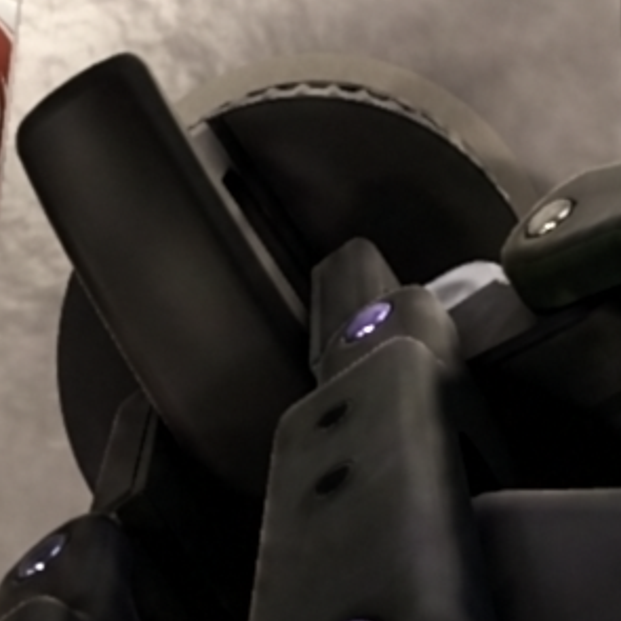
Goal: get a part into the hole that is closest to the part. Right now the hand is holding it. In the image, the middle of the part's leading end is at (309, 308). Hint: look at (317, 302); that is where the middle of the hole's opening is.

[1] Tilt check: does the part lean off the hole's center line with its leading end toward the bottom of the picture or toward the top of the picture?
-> Up
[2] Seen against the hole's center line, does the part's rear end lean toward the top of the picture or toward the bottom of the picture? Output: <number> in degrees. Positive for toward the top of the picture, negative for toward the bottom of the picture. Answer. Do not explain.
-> -7
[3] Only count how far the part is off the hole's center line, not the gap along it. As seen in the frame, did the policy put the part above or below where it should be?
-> Above
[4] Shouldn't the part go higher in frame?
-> No
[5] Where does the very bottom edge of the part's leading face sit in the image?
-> (305, 543)
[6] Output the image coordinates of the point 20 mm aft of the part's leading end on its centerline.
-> (307, 345)
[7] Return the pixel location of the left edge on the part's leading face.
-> (87, 310)
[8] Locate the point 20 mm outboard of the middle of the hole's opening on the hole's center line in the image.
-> (312, 318)
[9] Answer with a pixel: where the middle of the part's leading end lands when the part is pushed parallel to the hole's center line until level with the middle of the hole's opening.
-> (312, 296)
